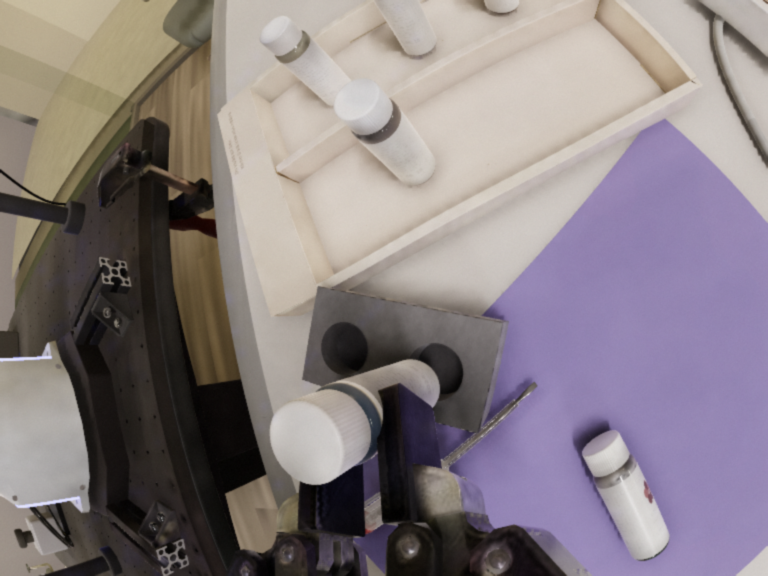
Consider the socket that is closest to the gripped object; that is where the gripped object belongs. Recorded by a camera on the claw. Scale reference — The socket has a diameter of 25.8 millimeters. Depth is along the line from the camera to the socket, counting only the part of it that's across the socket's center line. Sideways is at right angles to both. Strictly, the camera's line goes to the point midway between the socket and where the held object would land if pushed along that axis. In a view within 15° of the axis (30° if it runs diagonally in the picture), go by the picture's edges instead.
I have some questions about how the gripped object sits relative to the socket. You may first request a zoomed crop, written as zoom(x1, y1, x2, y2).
zoom(280, 280, 500, 500)
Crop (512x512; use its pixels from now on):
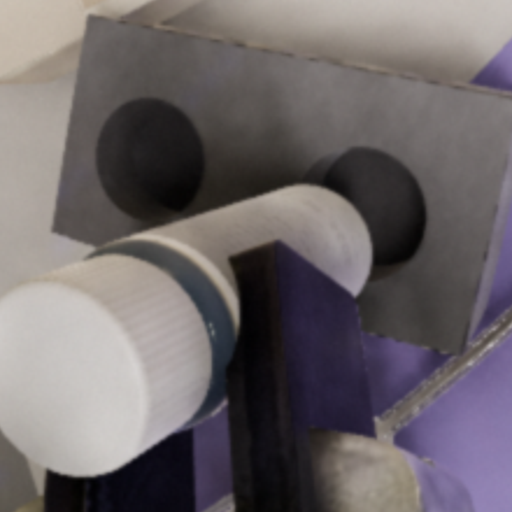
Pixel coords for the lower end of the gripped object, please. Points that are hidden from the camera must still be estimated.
[311, 248]
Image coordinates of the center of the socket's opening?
[358, 215]
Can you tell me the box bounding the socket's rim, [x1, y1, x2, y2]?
[293, 147, 426, 282]
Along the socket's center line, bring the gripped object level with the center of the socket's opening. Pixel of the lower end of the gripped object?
[326, 240]
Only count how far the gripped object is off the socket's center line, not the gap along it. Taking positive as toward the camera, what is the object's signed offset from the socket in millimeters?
-8 mm
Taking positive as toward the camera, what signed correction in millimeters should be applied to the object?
+8 mm
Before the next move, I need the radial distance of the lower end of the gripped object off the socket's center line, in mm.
8 mm
